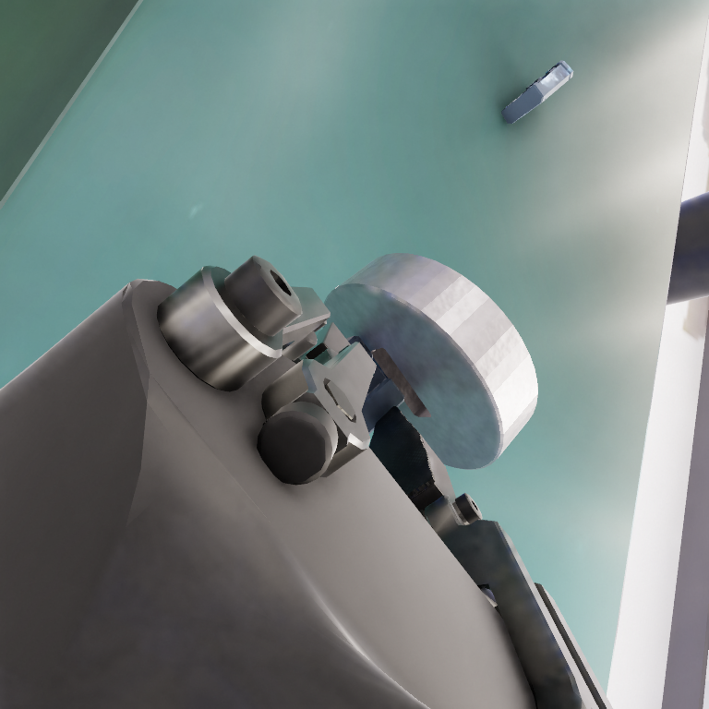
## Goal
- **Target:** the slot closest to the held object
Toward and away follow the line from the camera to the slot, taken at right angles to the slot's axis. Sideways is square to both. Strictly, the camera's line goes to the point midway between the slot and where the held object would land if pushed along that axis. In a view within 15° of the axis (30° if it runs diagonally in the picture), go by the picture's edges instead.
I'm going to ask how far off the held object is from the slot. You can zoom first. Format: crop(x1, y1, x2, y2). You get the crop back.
crop(290, 280, 470, 460)
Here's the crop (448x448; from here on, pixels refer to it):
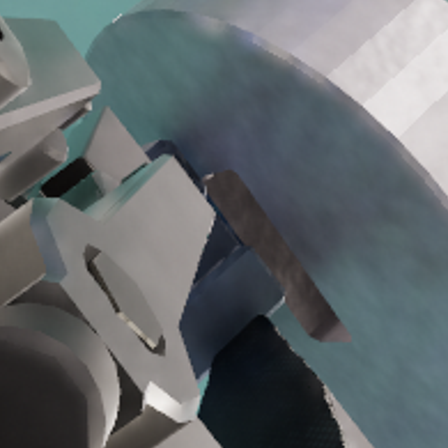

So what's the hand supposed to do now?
Swing the held object's rear end 7.0° toward the viewer, pivoting on its leading end. Move the held object 9.8 mm toward the bottom of the picture and 2.7 mm toward the viewer. Then push it straight in.

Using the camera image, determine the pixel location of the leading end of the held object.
[218, 217]

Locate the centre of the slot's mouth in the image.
[274, 258]

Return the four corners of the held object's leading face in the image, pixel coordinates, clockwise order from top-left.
[145, 141], [169, 133], [293, 296], [263, 295]

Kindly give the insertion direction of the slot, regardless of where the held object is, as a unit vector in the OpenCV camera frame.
[0.69, -0.59, 0.43]

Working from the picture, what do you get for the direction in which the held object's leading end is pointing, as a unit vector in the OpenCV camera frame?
[0.72, -0.62, 0.31]

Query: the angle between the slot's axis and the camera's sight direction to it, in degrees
62.9

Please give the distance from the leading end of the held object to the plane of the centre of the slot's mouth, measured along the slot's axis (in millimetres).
0.9

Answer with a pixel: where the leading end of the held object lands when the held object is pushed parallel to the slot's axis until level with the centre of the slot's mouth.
[222, 214]

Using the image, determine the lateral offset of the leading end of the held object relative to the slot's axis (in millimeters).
10.1
